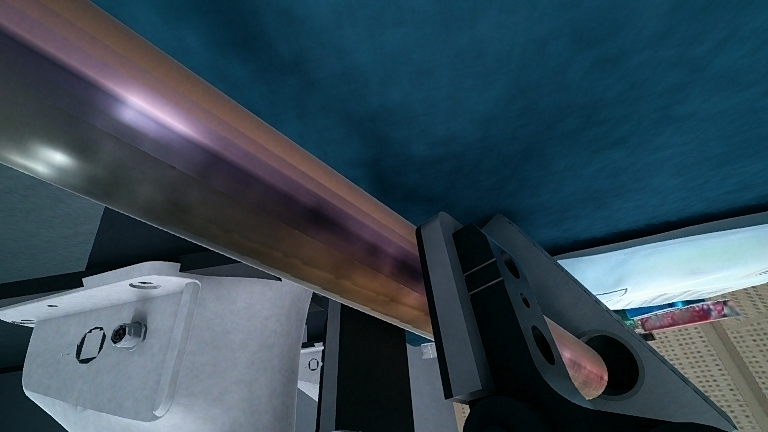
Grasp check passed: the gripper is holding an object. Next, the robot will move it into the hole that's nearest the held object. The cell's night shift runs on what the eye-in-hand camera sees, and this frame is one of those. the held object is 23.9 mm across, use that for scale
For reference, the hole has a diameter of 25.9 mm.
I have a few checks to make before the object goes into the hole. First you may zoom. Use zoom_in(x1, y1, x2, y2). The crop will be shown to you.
zoom_in(490, 272, 650, 432)
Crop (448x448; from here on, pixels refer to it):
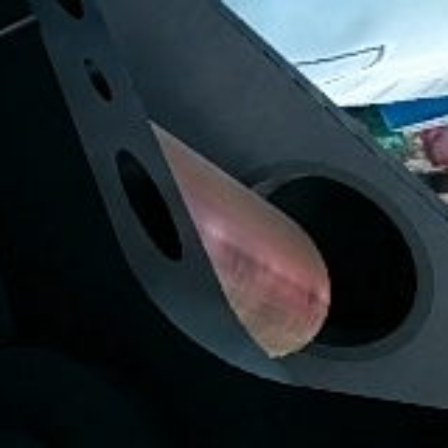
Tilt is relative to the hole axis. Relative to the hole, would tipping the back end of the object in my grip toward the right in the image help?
Yes
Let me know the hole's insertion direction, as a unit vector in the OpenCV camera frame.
[0.65, 0.27, 0.71]
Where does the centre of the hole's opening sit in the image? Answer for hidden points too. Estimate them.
(316, 257)
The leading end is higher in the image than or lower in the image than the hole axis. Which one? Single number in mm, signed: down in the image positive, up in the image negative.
3.1
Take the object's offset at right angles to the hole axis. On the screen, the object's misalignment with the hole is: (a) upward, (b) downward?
(b) downward
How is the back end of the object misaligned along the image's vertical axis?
Tilted up
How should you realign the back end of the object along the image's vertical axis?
Tilt it down
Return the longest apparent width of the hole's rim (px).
204
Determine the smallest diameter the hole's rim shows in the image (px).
155
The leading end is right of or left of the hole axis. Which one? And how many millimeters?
9.1 mm left
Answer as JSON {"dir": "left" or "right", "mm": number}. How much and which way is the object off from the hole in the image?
{"dir": "left", "mm": 9.1}
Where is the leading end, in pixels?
(248, 277)
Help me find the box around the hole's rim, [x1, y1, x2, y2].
[227, 173, 416, 346]
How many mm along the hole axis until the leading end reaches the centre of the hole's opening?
Hard to tell from nearly end-on: probably 0 to 19 mm. A side view would settle it.
